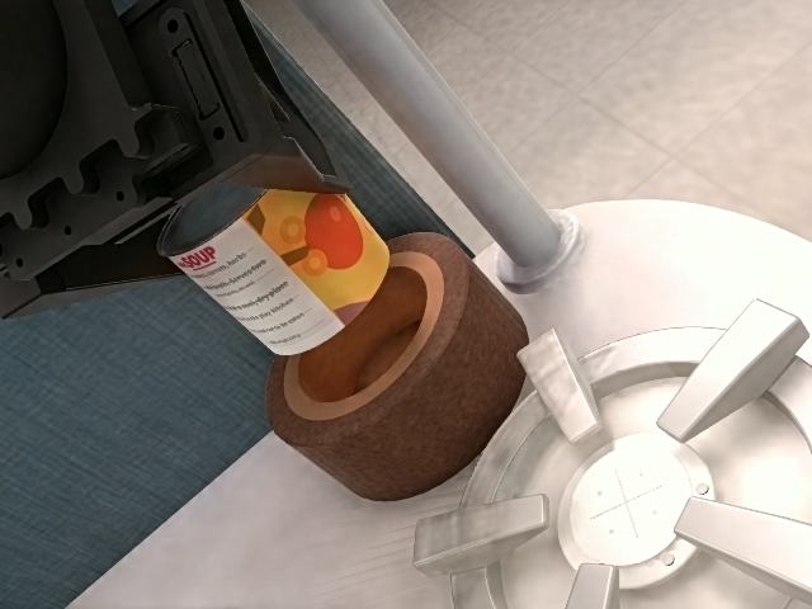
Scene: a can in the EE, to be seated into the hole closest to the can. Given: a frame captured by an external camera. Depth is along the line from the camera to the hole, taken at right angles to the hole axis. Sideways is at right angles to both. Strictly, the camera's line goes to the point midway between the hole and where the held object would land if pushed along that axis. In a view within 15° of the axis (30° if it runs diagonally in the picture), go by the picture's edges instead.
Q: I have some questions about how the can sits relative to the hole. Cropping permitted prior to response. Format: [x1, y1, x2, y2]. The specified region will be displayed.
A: [160, 120, 540, 500]
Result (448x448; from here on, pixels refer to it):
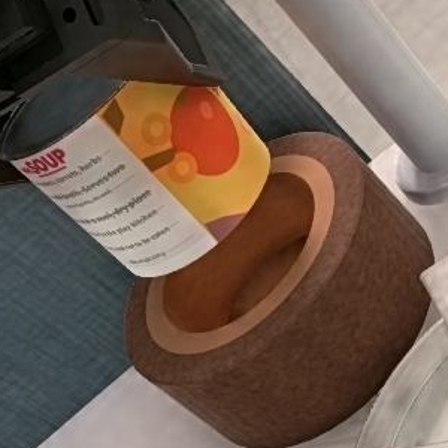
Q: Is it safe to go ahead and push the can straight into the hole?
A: No. Swing the can's back end 4° down in the image, pivoting on its leading end. Shift the can 2.6 mm farther from the camera. Then slide it straight in.
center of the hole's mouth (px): (235, 249)
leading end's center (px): (195, 205)
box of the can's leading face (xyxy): [125, 139, 269, 277]
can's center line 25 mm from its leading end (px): (145, 151)
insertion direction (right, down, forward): [0.60, 0.59, 0.53]
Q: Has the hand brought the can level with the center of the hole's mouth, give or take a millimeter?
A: no
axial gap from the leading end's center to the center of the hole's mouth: 23.7 mm
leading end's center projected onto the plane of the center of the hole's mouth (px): (242, 248)
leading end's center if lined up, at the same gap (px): (189, 207)
